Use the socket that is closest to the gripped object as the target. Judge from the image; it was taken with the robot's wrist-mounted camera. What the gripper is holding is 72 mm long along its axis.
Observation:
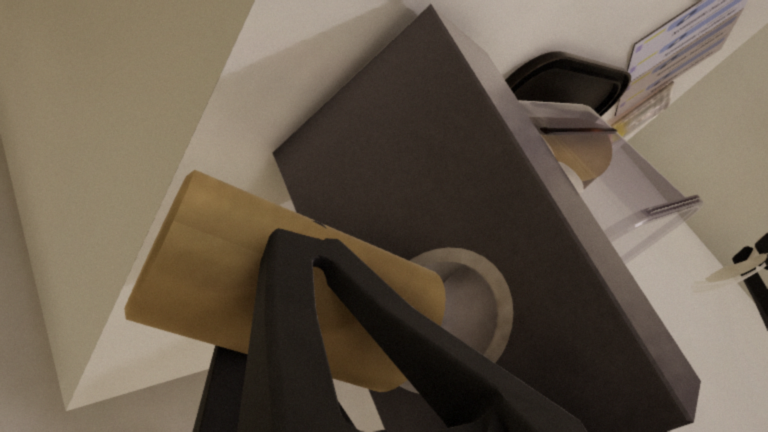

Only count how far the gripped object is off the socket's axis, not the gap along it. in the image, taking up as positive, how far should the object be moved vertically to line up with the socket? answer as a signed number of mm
+0.8 mm
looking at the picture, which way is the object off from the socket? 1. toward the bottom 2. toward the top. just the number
1
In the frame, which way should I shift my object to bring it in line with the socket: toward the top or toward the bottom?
top
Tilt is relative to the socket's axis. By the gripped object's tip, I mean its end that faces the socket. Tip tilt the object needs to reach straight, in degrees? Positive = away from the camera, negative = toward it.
+24°
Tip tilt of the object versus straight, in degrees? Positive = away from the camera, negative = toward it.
-24°
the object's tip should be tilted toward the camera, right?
no
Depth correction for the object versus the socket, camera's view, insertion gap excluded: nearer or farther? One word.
nearer
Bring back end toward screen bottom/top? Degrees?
Toward screen bottom, 27°
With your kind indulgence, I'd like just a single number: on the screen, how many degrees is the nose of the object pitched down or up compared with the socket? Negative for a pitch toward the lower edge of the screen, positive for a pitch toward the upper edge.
-27°
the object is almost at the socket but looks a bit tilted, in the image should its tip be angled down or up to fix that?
its tip should be angled up.
